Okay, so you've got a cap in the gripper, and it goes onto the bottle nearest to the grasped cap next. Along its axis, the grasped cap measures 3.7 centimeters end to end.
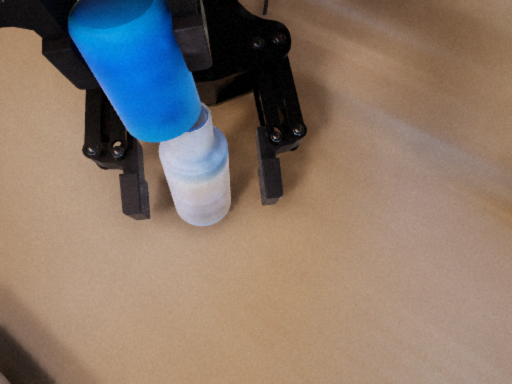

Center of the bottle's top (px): (187, 116)
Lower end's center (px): (162, 111)
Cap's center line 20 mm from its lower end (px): (140, 62)
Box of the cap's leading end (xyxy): [124, 84, 201, 142]
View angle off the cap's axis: 48°
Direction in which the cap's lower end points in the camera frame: [0.10, 0.52, 0.85]
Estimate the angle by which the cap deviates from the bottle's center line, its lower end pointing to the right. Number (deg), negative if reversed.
7
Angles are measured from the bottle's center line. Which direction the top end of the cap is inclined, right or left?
It is inclined to the left.
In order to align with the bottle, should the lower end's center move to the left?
No
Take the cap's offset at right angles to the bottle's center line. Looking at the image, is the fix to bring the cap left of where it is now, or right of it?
The fix is to bring it right.
